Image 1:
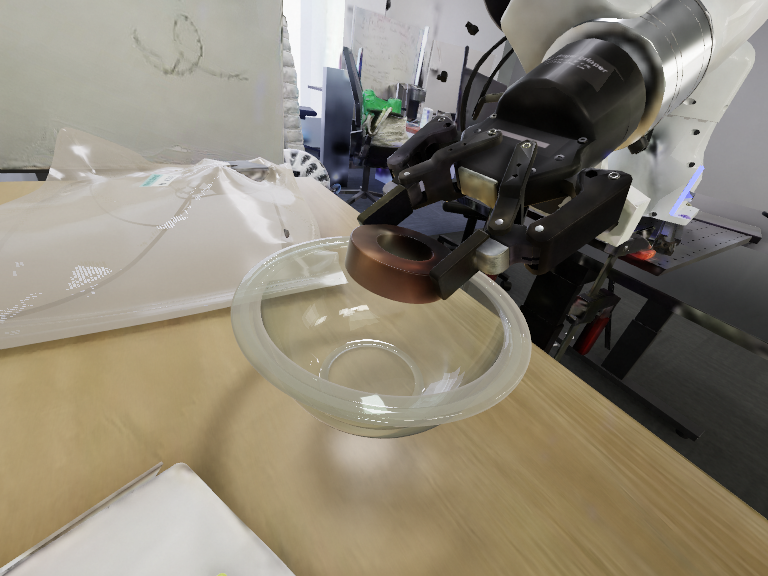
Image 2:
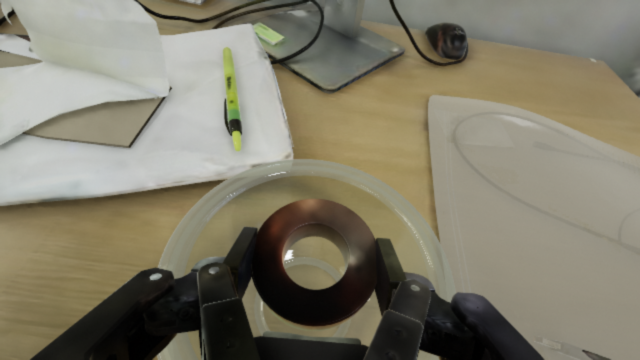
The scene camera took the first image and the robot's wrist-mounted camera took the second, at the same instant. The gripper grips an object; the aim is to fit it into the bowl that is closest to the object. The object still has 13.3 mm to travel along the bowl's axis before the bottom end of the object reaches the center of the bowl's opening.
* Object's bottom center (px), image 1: (396, 273)
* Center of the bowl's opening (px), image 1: (386, 294)
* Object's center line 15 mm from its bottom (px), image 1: (403, 252)
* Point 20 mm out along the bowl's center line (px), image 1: (391, 266)
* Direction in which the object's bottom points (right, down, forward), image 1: [-0.24, 0.83, 0.49]
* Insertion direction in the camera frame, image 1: [-0.14, 0.83, 0.53]
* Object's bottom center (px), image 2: (314, 265)
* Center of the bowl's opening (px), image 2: (311, 264)
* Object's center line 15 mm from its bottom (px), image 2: (315, 256)
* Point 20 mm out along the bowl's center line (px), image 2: (314, 249)
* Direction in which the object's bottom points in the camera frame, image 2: [-0.06, 0.55, 0.83]
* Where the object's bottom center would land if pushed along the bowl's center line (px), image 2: (312, 274)
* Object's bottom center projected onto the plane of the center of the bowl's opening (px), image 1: (393, 291)

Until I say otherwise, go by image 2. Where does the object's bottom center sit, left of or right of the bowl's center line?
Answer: Right

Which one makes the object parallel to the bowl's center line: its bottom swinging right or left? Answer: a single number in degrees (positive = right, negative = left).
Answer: -1.5

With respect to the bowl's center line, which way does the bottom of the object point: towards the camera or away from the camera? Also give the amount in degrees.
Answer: Away, 6.2°

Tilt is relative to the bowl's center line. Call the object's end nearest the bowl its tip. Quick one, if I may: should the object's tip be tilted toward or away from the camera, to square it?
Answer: Toward

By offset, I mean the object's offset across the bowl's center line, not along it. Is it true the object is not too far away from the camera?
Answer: Yes

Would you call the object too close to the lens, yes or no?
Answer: Yes

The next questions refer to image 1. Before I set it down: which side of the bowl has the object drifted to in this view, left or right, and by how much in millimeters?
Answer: Right, 4 millimeters

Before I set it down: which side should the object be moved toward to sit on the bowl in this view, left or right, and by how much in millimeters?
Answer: Left, 4 millimeters

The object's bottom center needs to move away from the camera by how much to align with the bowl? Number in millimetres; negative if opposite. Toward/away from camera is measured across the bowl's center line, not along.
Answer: -5

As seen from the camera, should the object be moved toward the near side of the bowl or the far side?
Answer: near

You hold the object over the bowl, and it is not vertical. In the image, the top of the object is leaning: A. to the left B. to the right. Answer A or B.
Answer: B

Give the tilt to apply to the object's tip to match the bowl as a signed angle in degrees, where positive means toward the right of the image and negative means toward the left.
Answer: +5.9°
